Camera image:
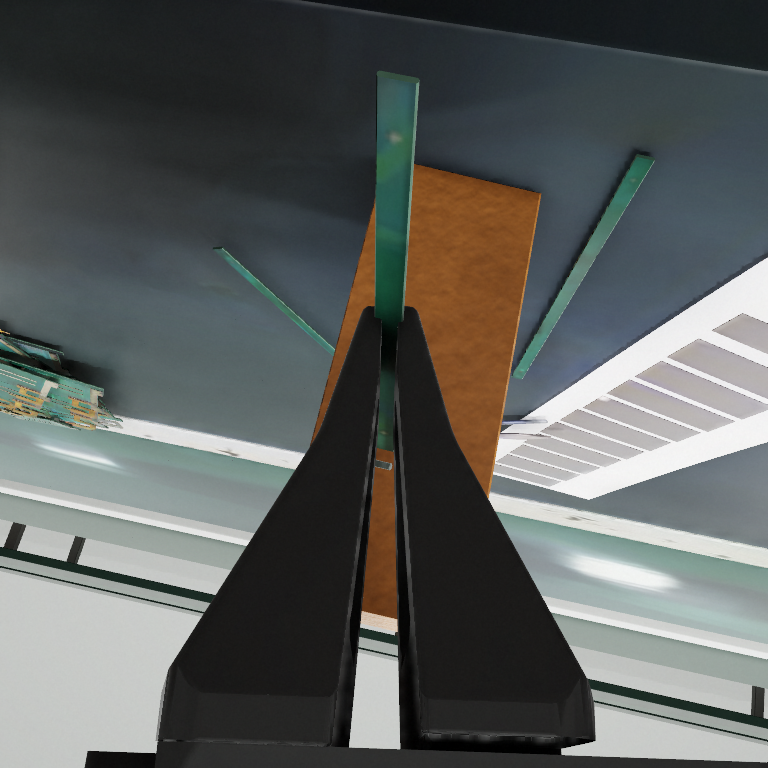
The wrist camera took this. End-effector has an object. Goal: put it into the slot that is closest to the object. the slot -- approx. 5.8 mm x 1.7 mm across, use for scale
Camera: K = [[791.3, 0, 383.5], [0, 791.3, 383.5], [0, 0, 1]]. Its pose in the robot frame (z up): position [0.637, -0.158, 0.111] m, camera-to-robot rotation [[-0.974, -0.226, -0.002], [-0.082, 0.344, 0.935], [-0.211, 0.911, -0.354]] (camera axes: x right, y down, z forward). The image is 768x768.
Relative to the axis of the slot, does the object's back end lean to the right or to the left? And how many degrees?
6 deg left
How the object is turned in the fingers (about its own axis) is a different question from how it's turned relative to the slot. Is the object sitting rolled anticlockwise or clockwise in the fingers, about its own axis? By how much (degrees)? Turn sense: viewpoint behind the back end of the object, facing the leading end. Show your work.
Across its leading end, its midline runs from (373, 445) to (394, 450)
Square in the fingers, that would run from (373, 447) to (394, 448)
So it's rolled about 13° clockwise
Answer: 13 deg clockwise
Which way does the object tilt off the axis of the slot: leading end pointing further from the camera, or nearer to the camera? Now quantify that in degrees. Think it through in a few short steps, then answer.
Leading end at (384, 447)
50 mm back along its center line: (388, 338)
If it were straight, that would be at (406, 373)
The difference has a component of 29.2 px further from the camera
At about 5.06 px/mm, that's 29.2 / 5.06 = 5.8 mm
Its back end leans asin(5.8 / 50) = 7° that way, so its leading end points nearer to the camera
Answer: 7 deg nearer
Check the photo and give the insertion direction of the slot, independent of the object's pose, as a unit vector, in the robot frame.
[0.00, 1.00, 0.00]
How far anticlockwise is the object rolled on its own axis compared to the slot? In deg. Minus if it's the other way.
-3
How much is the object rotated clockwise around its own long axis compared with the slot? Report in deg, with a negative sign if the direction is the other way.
3
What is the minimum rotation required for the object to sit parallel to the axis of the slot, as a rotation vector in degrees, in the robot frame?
[-7, 0, -5]
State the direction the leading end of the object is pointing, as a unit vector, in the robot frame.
[-0.09, 0.99, 0.12]
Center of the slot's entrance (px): (379, 464)
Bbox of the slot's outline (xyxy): [367, 458, 391, 469]
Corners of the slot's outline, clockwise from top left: (369, 458), (391, 463), (389, 469), (367, 464)
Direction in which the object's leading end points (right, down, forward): [-0.01, 0.47, 0.88]
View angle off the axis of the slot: 15 deg
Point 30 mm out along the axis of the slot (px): (389, 430)
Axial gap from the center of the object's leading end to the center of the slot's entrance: 16.1 mm
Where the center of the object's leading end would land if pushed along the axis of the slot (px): (379, 464)
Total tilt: 9 deg
